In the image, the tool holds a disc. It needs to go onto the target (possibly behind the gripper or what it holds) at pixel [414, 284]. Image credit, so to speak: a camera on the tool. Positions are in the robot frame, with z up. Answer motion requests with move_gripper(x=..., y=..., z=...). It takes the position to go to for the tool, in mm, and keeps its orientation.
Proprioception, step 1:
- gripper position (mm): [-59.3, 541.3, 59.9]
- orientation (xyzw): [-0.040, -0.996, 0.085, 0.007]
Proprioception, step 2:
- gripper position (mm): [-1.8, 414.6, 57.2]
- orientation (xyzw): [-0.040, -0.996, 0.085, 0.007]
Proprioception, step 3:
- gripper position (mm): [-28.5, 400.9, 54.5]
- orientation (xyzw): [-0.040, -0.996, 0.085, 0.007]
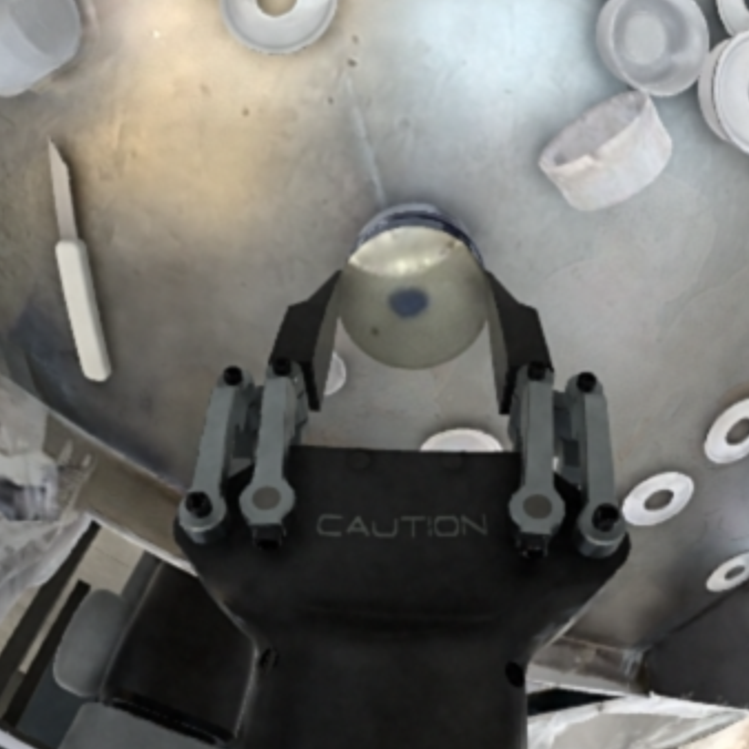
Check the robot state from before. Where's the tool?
[-28.5, 400.9, 54.5]
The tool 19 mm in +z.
move_gripper(x=-28.5, y=400.9, z=73.5)
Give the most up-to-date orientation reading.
[-0.040, -0.996, 0.085, 0.007]
